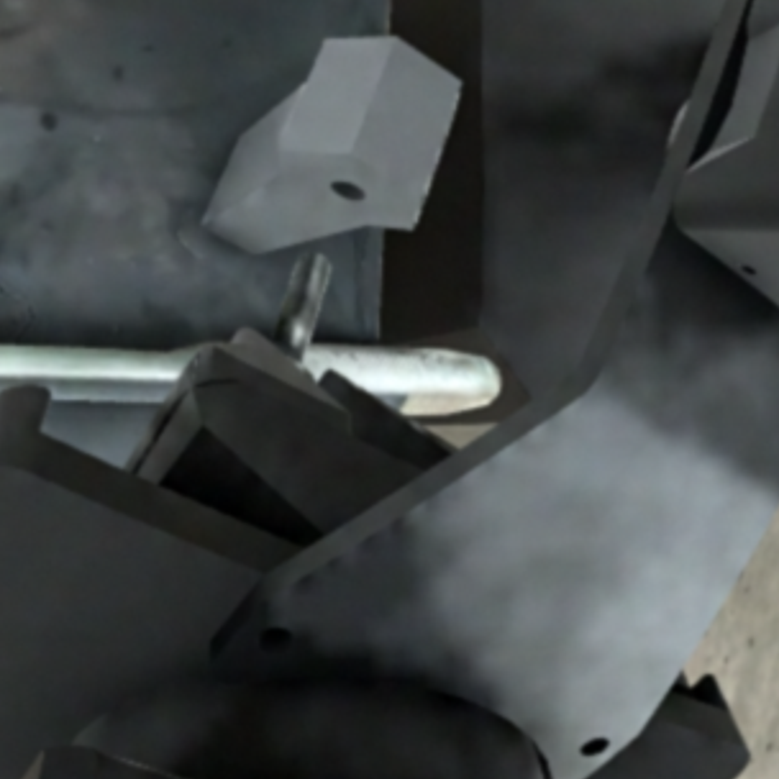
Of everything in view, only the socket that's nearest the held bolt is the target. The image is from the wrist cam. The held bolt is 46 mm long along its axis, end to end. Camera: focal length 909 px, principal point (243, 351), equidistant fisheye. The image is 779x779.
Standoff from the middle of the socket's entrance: 18.5 mm
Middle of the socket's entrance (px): (348, 191)
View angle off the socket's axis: 66°
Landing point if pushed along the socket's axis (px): (341, 193)
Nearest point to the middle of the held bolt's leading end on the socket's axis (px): (320, 262)
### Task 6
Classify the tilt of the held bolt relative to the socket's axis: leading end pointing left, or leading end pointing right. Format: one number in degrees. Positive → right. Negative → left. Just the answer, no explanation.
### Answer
-3
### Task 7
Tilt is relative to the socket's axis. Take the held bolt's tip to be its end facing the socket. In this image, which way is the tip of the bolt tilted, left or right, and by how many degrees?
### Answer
Left, 3 degrees
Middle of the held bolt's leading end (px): (314, 263)
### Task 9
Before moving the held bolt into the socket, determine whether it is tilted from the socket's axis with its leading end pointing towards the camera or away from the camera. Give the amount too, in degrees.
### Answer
Away, 25°
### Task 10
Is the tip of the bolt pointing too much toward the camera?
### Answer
No
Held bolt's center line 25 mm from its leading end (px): (288, 347)
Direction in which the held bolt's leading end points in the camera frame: [0.26, -0.75, 0.60]
